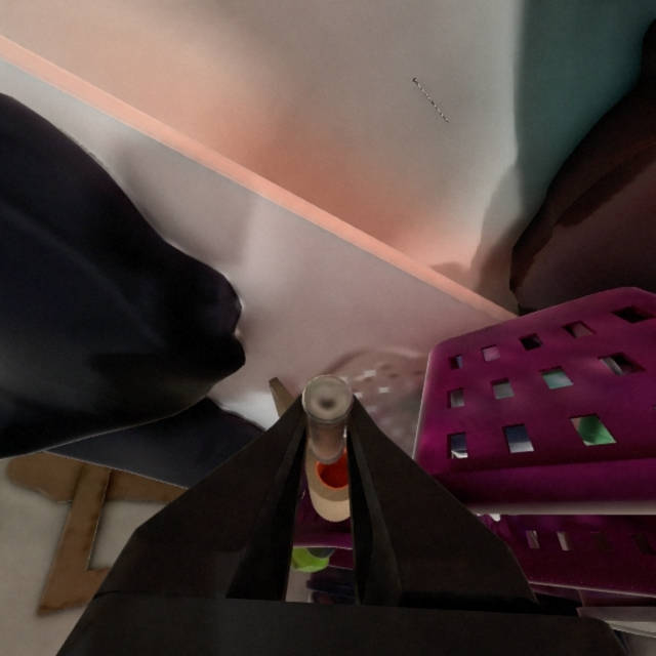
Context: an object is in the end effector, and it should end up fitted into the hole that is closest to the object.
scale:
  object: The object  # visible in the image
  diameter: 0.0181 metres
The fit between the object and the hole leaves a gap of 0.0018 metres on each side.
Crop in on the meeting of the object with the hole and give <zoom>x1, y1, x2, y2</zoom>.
<zoom>250, 350, 410, 510</zoom>
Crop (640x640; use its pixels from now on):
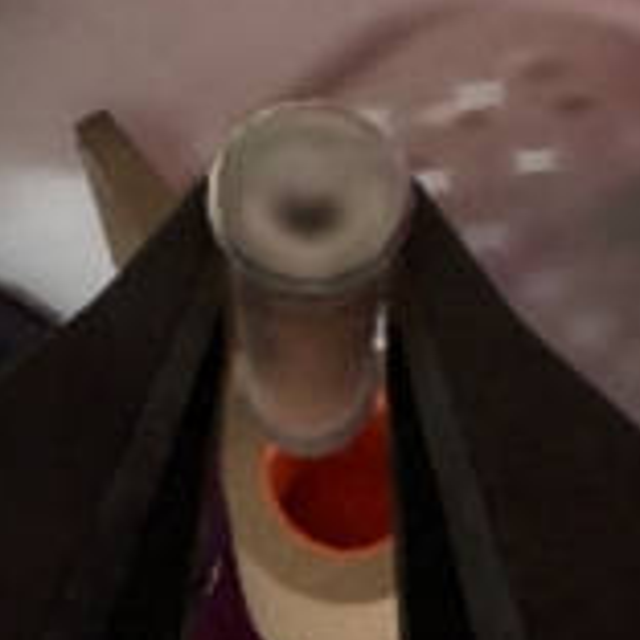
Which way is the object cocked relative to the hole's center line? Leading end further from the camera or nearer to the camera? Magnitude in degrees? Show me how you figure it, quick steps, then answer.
Leading end at (307, 378)
50 mm back along its center line: (310, 199)
If it were straight, that would be at (303, 166)
The difference has a component of 32.5 px nearer to the camera
At about 9.59 px/mm, that's 32.5 / 9.59 = 3.4 mm
Its back end leans asin(3.4 / 50) = 4° that way, so its leading end points further from the camera
=> Further, 4°
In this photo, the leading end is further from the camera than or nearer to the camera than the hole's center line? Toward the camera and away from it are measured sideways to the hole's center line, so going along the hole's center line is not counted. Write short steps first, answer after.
Leading end at (307, 378), hole at (345, 462)
Gap along the axis ≈ 23.4 mm
Pushed straight in, it lands at (308, 442)
Its miss has a component of 19.1 px further from the camera
Scale that way ≈ 7.52 px/mm
Offset = 19.1 / 7.52 = 2.5 mm
=> Further
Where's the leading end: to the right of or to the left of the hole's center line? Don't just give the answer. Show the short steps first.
Leading end at (307, 378), hole at (345, 462)
Gap along the axis ≈ 23.4 mm
Pushed straight in, it lands at (308, 442)
Its miss has a component of 36.7 px to the left
Scale that way ≈ 7.02 px/mm
Offset = 36.7 / 7.02 = 5.2 mm
=> Left
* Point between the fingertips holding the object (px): (312, 214)
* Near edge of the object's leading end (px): (305, 456)
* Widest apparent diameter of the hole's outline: 166 px
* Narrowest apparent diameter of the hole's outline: 153 px
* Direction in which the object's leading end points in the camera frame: [-0.01, 0.67, 0.74]
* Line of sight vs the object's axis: 17°
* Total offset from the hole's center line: 5.8 mm
